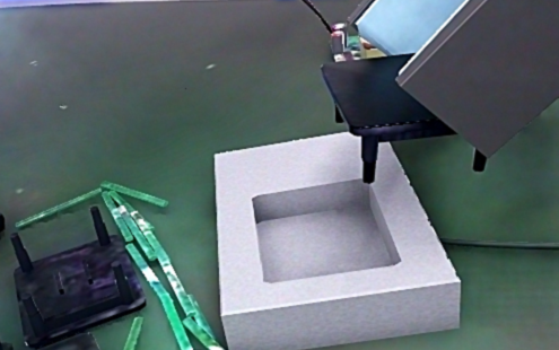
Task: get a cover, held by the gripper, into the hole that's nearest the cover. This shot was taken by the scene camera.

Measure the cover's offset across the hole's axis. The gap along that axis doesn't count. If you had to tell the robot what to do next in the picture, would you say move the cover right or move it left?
I'd say move it left.

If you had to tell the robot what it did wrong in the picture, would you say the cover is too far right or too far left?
I'd say it's too far right.

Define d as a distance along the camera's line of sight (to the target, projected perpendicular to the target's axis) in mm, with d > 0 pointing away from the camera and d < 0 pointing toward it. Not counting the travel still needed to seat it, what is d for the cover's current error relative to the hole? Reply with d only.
6

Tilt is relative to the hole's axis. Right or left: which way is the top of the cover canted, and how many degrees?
Right, 4 degrees

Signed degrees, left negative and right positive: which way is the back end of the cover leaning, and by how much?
+4°
